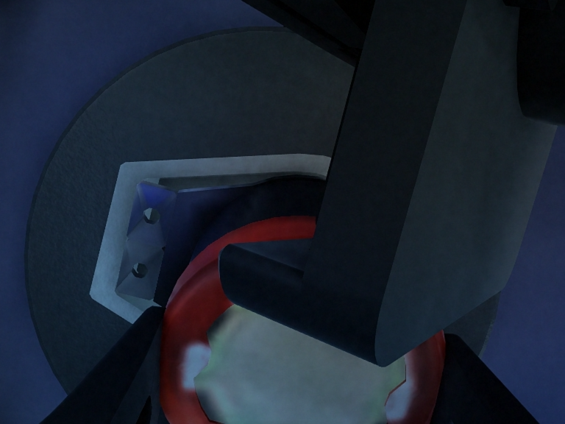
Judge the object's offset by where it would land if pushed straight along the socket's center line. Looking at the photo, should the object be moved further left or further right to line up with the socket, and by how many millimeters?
Further left, 0.8 mm
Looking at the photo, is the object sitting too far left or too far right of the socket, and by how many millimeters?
Too far right, 0.8 mm
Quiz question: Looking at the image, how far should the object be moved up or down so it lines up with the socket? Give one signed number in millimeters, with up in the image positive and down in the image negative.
-2.8 mm
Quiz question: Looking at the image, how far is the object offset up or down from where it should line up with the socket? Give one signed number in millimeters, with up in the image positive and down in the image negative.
+2.8 mm
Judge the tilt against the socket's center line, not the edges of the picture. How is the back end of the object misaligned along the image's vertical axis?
Tilted down
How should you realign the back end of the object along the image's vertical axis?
Tilt it up
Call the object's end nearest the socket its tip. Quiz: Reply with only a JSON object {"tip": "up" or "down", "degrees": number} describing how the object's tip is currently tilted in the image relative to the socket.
{"tip": "up", "degrees": 13}
